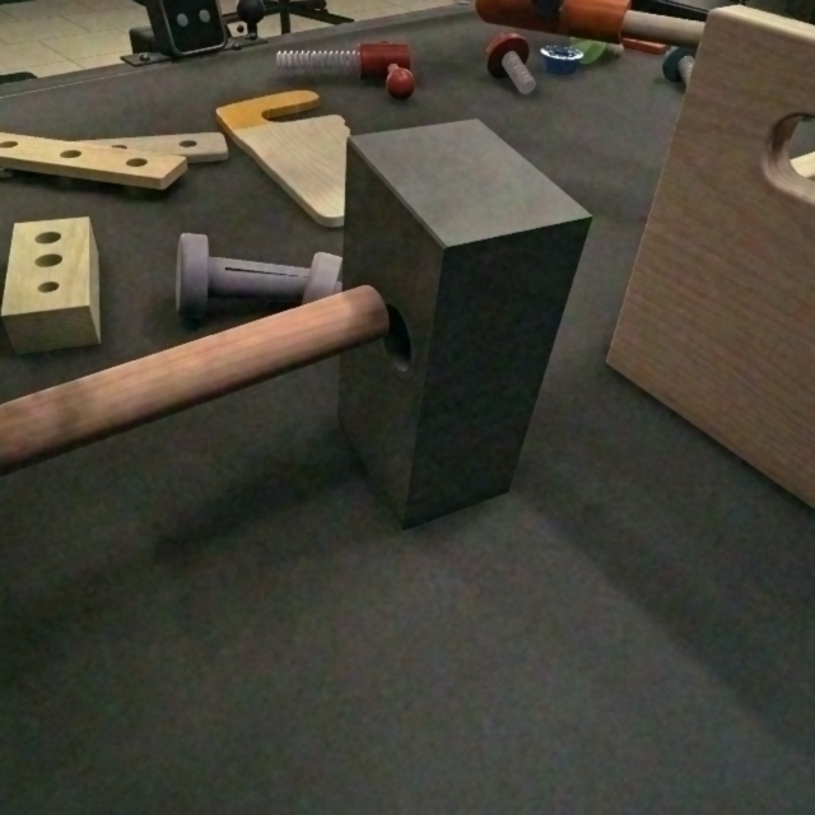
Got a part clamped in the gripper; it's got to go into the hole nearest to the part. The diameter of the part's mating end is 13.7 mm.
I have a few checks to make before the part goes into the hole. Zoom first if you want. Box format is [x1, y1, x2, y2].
[180, 170, 480, 470]
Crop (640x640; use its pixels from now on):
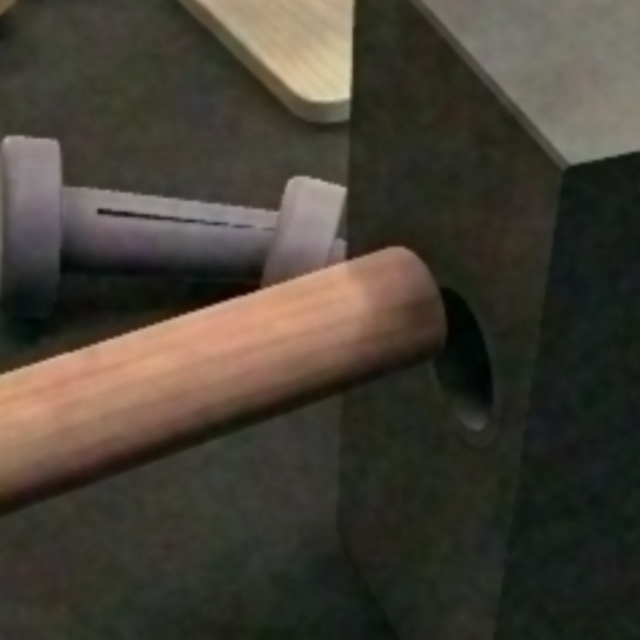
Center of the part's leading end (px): [423, 300]
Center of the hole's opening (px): [459, 358]
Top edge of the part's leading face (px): [404, 243]
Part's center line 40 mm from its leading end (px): [90, 415]
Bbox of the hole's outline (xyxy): [427, 287, 492, 429]
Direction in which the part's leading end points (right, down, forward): [0.86, -0.35, 0.37]
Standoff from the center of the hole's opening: 5.0 mm
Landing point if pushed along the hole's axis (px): [462, 291]
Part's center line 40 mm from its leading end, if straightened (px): [79, 382]

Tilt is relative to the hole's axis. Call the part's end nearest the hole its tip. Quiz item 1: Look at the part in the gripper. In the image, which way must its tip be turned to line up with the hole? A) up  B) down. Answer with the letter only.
B

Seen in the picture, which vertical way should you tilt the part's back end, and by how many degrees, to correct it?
Up, 5°

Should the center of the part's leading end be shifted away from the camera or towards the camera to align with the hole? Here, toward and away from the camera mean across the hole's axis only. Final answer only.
Away

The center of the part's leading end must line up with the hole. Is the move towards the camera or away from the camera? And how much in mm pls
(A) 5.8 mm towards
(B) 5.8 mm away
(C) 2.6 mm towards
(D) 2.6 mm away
B

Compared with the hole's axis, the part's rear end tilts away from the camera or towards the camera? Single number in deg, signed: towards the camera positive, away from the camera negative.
1

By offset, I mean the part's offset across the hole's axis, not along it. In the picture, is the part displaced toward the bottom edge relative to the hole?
No

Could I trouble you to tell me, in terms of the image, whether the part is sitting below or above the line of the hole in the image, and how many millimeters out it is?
Above, 7.6 mm
